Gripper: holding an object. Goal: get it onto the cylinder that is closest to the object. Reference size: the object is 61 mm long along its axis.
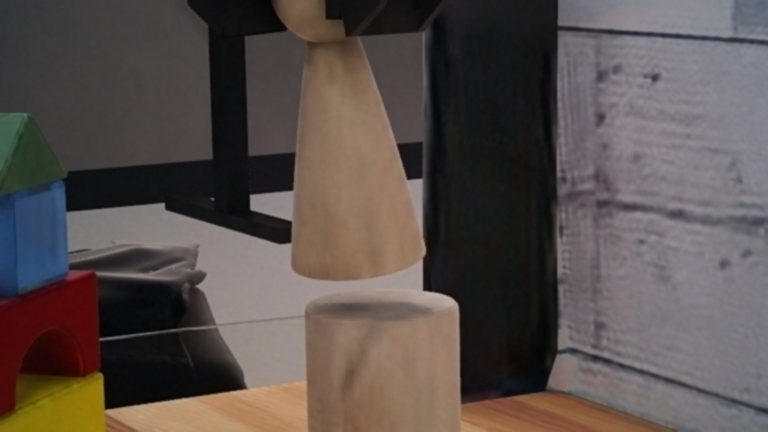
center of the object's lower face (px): [358, 258]
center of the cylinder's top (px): [381, 301]
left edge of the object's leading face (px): [291, 265]
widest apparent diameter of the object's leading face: 135 px
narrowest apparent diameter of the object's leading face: 42 px
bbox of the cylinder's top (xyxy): [305, 287, 458, 317]
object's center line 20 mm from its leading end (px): [346, 153]
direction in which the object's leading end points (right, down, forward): [0.11, 0.95, 0.29]
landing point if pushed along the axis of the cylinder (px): [359, 309]
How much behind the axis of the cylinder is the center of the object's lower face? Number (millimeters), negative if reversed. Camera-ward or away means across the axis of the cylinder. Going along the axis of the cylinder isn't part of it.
-7
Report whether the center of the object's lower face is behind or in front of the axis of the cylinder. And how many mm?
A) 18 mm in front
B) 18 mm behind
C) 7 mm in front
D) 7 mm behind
C
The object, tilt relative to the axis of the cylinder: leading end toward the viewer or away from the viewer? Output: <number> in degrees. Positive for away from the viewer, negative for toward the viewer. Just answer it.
8
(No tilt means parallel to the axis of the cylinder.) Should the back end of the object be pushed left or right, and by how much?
Right, 5°
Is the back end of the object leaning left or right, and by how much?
Left, 5°
